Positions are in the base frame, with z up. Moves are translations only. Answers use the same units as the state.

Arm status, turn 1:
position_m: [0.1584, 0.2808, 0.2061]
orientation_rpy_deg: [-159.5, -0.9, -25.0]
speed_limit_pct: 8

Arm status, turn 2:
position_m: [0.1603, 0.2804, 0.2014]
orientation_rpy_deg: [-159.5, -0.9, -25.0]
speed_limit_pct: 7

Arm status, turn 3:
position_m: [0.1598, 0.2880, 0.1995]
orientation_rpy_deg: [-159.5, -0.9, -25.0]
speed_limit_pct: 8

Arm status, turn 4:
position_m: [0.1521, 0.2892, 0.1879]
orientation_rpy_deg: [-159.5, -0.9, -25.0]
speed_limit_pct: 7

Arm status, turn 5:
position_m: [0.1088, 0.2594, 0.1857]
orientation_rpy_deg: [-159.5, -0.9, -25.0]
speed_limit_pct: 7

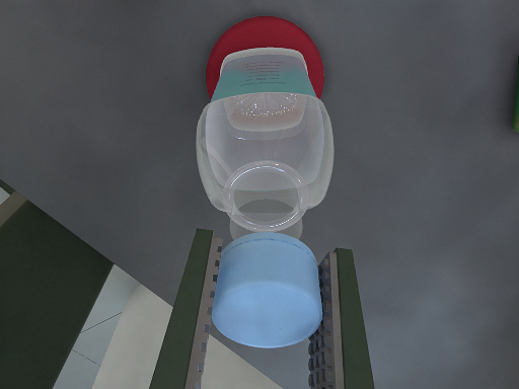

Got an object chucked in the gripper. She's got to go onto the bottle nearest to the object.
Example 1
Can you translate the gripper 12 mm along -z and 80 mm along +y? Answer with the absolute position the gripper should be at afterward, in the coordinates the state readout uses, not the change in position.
[0.1088, 0.3394, 0.1737]
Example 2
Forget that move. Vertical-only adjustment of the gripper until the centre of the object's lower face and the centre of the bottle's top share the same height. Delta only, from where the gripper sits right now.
[0.0000, 0.0000, -0.0303]
